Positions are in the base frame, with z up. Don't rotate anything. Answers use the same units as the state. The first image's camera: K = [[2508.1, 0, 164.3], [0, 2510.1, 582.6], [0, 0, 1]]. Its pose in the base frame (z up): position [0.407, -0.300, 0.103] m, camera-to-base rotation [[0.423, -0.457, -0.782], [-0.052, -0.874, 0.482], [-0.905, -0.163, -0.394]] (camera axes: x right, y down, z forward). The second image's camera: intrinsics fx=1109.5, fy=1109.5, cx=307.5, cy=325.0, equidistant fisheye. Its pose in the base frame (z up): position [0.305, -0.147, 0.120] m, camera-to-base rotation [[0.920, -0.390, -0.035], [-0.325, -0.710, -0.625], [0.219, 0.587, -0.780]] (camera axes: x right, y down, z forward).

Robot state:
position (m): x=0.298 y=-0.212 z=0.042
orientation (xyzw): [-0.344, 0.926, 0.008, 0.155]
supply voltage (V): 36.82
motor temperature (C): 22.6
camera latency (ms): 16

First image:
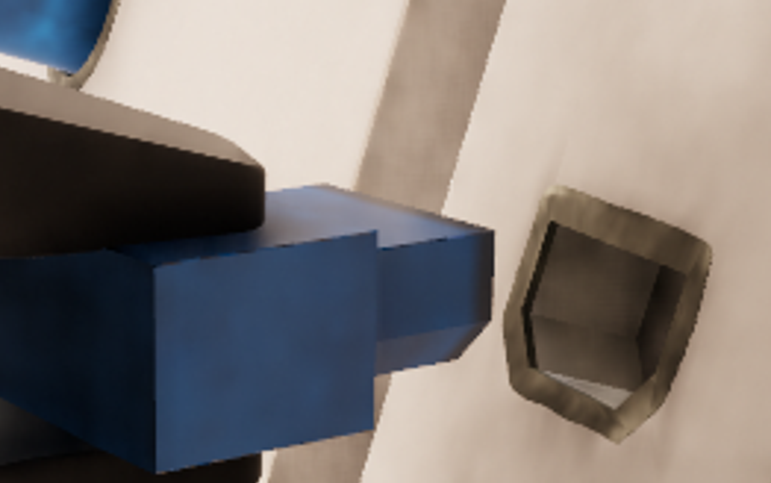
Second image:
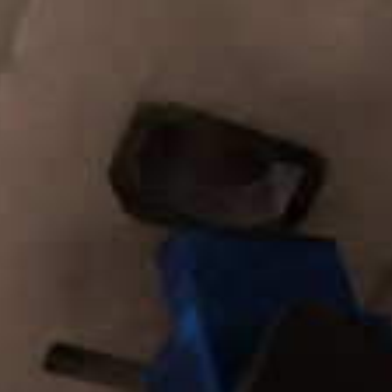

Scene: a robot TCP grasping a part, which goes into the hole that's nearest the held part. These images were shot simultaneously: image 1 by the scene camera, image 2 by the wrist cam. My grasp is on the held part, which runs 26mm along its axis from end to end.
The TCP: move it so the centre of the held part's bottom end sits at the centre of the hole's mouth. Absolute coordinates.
x=0.298 y=-0.212 z=0.027

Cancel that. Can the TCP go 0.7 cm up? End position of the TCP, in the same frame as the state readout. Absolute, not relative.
x=0.298 y=-0.212 z=0.049
